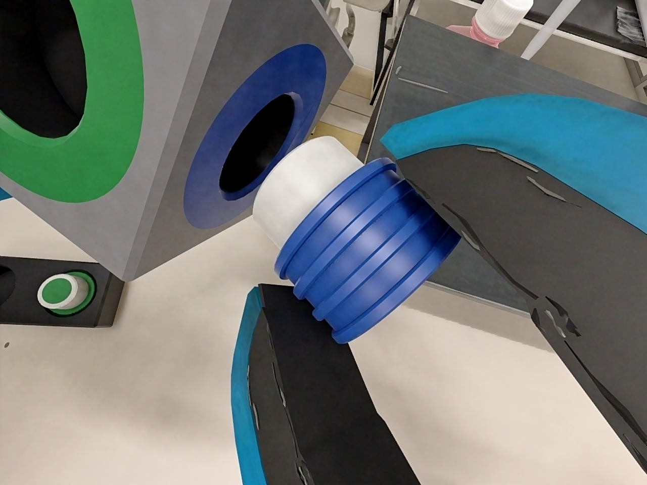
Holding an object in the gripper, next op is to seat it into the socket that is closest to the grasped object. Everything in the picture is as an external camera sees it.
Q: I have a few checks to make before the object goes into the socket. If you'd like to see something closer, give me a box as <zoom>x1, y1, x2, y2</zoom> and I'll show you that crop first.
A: <zoom>180, 10, 480, 310</zoom>
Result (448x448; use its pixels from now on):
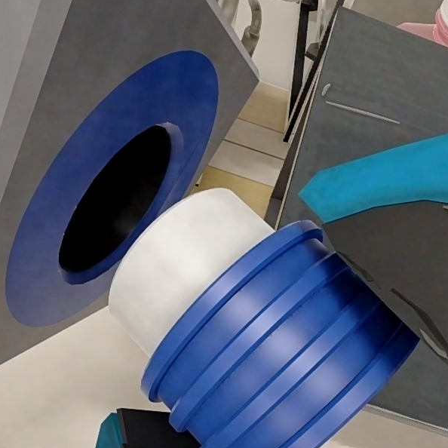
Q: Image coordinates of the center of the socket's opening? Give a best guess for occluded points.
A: (125, 211)
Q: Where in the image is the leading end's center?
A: (174, 258)
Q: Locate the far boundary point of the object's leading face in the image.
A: (195, 276)
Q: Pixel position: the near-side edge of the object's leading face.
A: (140, 229)
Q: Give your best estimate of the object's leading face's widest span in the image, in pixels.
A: 172
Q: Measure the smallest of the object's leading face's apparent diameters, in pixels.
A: 72
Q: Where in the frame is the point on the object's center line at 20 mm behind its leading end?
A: (247, 332)
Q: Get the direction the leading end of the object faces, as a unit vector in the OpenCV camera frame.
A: [-0.68, -0.71, 0.17]
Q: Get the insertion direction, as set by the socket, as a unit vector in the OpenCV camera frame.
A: [-0.78, -0.62, -0.03]
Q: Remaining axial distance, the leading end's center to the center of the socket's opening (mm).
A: 13.6 mm
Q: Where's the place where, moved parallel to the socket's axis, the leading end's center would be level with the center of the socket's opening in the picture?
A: (117, 213)
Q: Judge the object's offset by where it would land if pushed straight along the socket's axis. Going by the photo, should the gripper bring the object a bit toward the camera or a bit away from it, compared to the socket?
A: A bit away from the camera, 2.8 mm.
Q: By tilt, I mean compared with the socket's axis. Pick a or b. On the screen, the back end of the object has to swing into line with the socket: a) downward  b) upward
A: b
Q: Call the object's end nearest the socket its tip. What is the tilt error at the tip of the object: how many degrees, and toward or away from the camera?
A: 13° away from the camera
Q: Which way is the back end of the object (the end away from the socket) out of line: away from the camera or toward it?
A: Toward it
